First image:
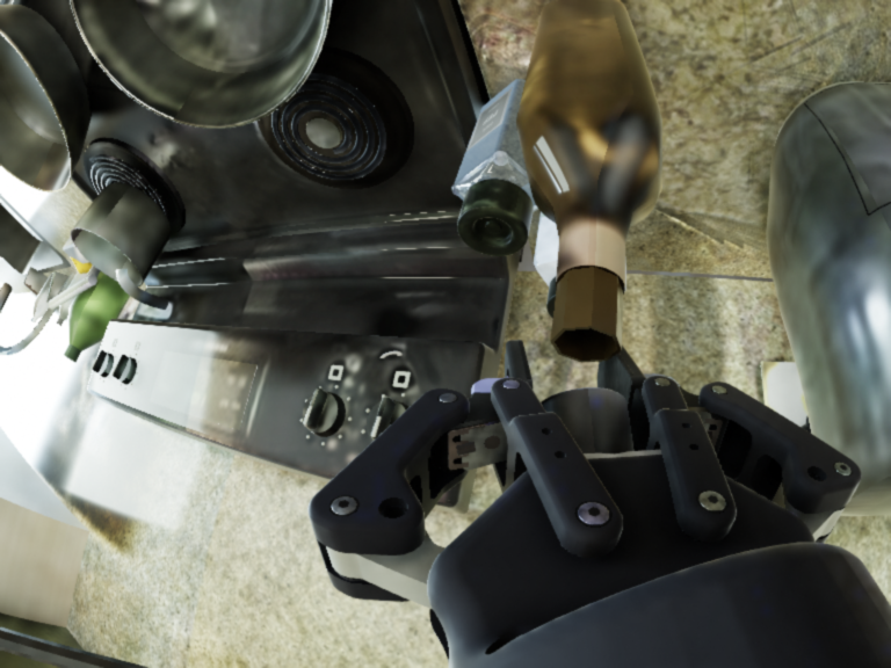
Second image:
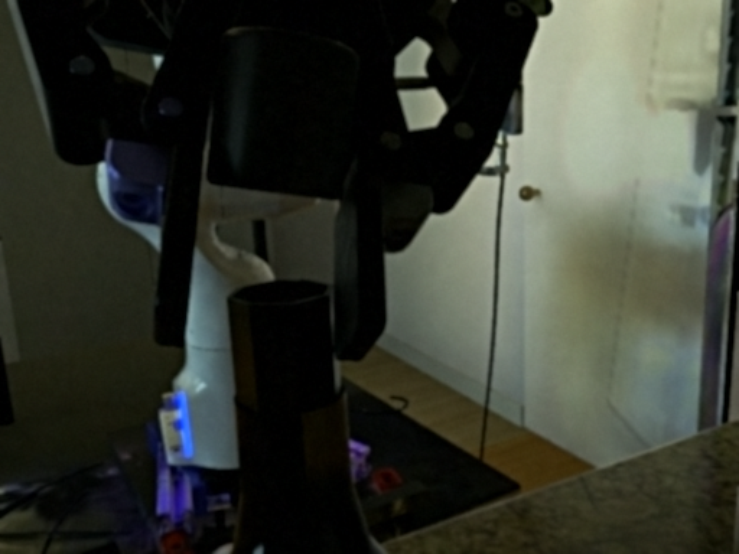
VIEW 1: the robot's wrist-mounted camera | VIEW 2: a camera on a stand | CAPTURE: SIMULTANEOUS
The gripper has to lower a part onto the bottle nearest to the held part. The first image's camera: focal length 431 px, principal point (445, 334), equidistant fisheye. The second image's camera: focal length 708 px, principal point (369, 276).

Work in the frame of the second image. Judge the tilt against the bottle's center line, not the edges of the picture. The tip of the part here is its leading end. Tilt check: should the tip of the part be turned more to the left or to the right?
right
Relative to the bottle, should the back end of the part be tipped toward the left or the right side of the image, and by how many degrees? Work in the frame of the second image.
Toward the left side, 11 degrees
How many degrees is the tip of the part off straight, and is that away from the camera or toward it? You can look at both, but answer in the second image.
5°, toward the camera
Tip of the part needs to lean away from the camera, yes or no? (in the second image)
Yes
